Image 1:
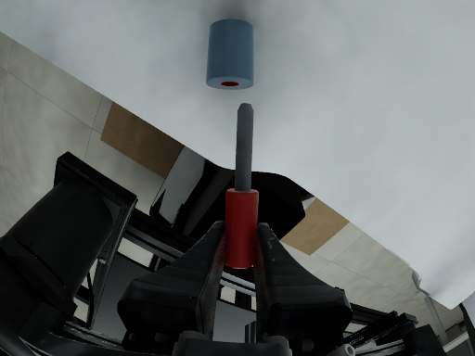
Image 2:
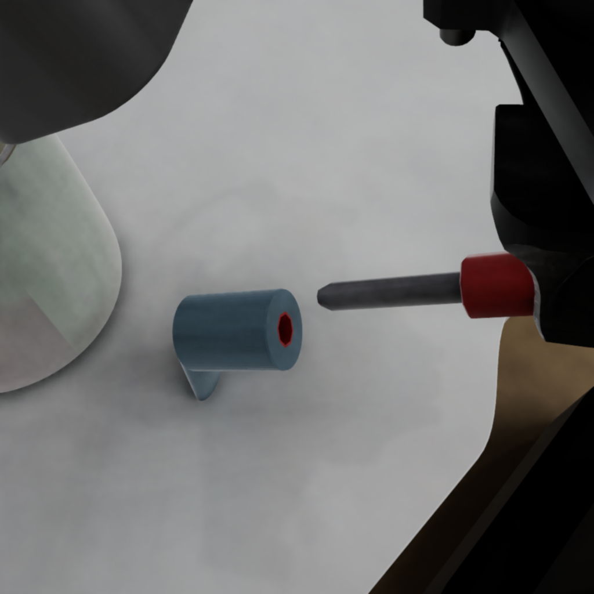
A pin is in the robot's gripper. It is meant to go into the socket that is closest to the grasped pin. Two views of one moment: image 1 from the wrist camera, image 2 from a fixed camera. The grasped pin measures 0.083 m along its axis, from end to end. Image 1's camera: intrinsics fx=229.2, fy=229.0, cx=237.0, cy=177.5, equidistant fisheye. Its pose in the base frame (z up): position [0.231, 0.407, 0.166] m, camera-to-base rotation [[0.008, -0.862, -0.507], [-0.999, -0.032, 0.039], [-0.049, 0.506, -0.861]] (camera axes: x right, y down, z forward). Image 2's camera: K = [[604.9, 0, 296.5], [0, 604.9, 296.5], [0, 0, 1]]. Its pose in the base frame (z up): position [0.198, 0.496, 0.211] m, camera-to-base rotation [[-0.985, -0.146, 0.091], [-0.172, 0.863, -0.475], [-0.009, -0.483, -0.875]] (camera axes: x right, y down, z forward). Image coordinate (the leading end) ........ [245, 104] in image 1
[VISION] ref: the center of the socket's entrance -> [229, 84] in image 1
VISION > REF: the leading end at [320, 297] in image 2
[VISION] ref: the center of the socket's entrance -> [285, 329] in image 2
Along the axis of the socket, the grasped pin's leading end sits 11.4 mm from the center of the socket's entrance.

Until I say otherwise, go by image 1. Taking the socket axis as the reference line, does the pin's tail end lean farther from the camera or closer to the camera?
Closer
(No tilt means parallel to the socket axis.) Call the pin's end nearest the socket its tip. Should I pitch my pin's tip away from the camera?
No.
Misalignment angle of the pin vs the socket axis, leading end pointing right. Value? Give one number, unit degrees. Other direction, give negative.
+1
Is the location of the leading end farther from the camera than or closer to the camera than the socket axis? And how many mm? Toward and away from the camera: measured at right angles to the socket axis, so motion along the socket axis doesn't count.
Closer, 3.9 mm
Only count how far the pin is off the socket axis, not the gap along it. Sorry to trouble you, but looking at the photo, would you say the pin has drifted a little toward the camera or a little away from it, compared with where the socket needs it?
toward
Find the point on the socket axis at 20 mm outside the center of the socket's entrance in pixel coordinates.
[228, 121]
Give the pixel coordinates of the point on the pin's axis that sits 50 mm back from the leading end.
[242, 203]
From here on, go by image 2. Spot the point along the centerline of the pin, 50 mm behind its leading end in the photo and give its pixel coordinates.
[491, 284]
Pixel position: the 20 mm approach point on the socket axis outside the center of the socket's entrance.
[346, 327]
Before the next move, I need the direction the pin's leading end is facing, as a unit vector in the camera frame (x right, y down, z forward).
[-0.88, 0.07, 0.46]
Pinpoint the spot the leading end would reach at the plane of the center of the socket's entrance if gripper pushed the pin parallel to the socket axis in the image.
[286, 299]
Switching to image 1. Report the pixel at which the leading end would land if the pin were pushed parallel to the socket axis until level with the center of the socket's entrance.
[246, 82]
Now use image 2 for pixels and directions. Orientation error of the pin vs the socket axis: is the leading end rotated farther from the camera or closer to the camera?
Farther
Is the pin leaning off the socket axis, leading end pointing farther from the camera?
Yes
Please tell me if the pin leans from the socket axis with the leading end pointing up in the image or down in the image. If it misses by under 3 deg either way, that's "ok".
ok
